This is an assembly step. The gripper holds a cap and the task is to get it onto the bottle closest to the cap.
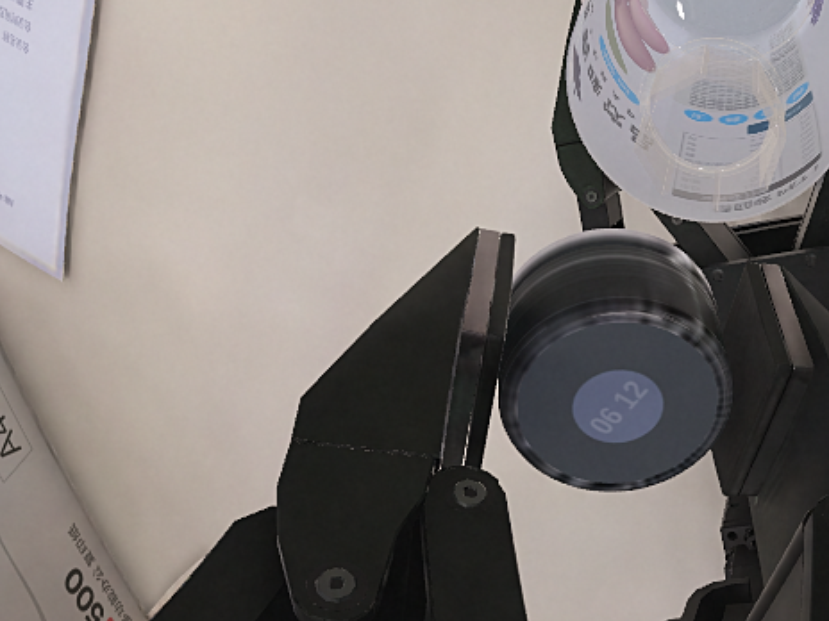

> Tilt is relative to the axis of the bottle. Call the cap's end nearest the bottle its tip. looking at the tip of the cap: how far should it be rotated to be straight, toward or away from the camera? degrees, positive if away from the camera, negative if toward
-5°

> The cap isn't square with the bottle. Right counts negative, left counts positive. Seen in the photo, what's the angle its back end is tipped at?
-12°

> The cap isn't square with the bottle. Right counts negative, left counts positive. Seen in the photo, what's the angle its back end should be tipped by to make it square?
12°

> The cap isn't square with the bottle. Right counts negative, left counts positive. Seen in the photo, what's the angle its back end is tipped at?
-12°

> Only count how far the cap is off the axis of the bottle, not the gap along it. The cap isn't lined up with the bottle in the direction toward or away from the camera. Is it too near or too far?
Too far

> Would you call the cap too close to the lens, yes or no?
No

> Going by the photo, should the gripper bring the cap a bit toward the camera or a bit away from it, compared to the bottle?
A bit toward the camera, 16.3 mm.

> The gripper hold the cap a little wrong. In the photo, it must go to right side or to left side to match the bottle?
Right side
